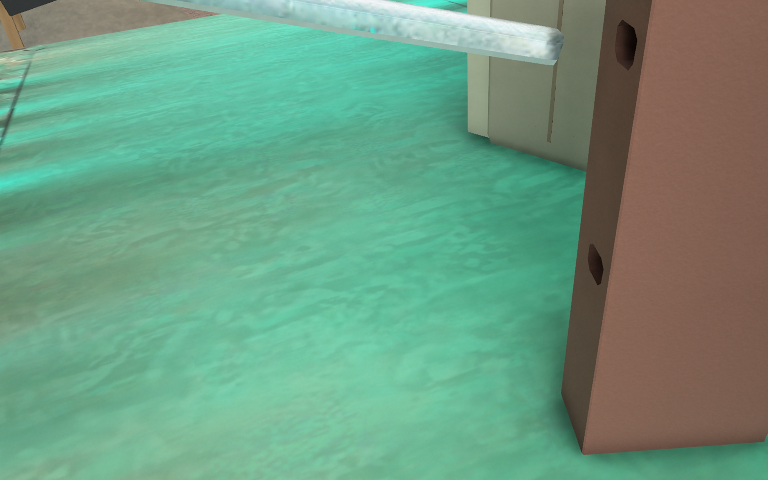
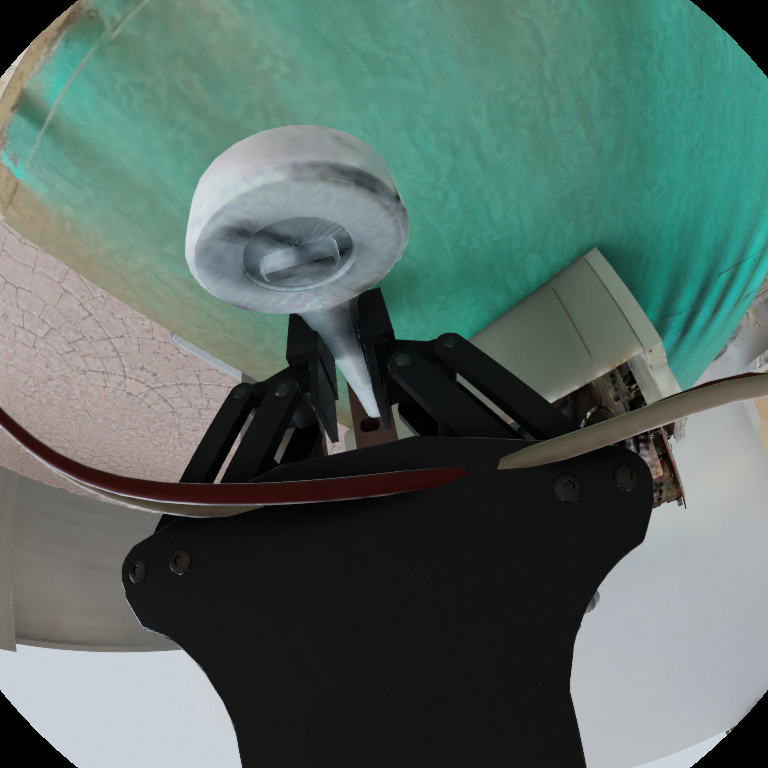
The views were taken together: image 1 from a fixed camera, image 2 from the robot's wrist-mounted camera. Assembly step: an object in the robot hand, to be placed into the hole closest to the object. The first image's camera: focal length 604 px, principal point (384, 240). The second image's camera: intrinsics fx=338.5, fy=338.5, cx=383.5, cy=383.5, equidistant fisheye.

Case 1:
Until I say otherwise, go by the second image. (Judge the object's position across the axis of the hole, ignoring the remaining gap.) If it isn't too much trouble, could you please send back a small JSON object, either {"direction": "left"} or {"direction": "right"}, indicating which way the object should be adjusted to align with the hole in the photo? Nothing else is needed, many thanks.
{"direction": "left"}
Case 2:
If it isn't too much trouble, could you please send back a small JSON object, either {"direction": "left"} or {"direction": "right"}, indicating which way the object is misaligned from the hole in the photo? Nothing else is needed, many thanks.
{"direction": "right"}
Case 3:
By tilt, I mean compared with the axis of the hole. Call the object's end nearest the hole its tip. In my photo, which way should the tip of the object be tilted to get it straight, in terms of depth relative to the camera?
Toward the camera
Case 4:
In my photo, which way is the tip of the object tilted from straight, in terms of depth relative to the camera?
Away from the camera
